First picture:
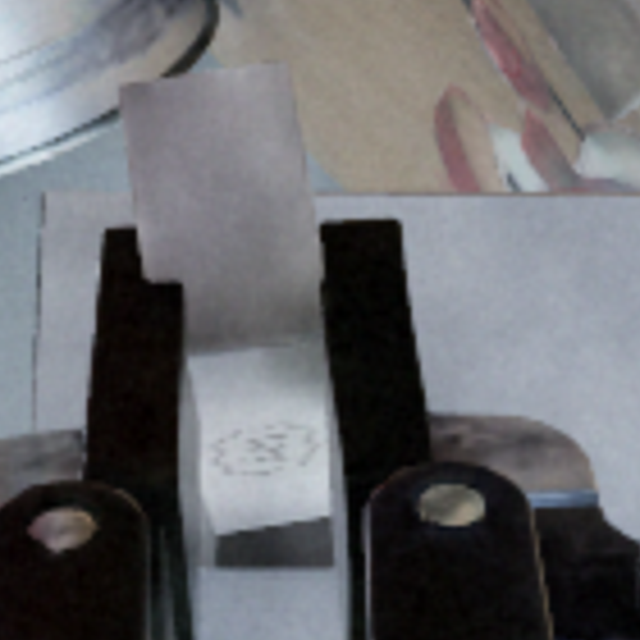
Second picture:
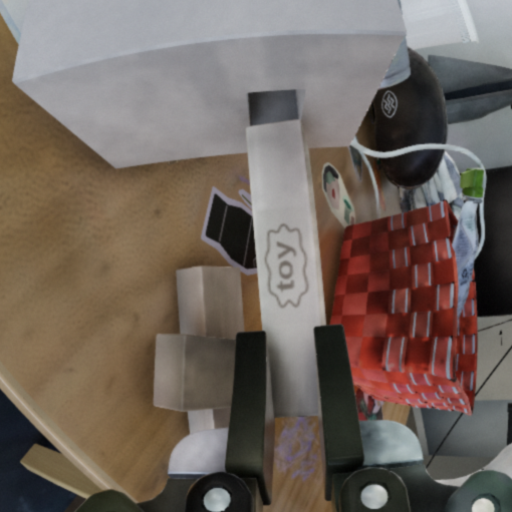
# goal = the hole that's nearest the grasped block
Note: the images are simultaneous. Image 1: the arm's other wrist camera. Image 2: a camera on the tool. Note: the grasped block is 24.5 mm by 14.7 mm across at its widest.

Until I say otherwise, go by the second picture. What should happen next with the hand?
Twist the grasped block 10° clockwise, as seen from its rear end. Move the grasped block 3 mm nearer to the camera. Then slide it straight in.
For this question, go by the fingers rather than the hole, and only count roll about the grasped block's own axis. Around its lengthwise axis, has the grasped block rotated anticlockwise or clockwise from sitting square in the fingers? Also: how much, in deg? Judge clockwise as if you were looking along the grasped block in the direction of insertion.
6° anticlockwise
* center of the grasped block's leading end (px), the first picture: (262, 417)
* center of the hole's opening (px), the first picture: (269, 459)
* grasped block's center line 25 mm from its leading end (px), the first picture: (251, 360)
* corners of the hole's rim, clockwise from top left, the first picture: (204, 351), (337, 351), (336, 569), (199, 569)
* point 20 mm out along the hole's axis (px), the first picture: (263, 418)
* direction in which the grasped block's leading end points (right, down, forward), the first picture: [0.00, 0.31, 0.95]
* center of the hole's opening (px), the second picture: (275, 111)
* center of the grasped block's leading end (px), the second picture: (279, 138)
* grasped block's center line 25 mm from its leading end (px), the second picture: (288, 223)
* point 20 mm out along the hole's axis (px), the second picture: (281, 177)
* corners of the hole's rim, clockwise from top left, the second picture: (245, 92), (305, 88), (299, 127), (250, 131)
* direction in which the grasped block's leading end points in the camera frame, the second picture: [-0.09, -1.00, 0.03]
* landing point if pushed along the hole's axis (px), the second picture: (277, 116)
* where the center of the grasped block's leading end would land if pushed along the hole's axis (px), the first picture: (264, 432)
